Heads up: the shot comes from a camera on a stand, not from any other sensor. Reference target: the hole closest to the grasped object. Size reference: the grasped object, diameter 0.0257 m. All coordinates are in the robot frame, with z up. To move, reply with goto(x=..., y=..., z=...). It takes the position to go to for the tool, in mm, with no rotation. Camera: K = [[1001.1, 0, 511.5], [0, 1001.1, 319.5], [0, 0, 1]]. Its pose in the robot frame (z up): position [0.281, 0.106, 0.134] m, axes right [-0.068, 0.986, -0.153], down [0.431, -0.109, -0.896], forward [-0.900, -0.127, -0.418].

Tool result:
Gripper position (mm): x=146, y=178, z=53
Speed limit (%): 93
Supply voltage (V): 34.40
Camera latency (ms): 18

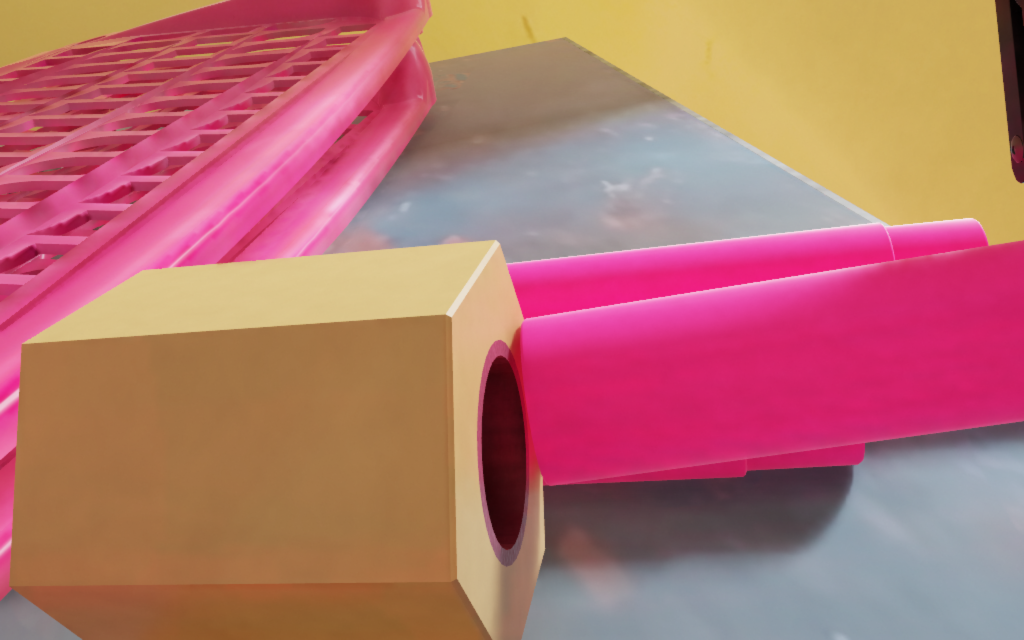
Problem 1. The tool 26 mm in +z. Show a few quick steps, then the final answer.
Now at x=146, y=178, z=53
Move by x=0, y=0, z=26
x: 146 + 0 = 146
y: 178 + 0 = 178
z: 53 + 26 = 79
Answer: goto(x=146, y=178, z=79)
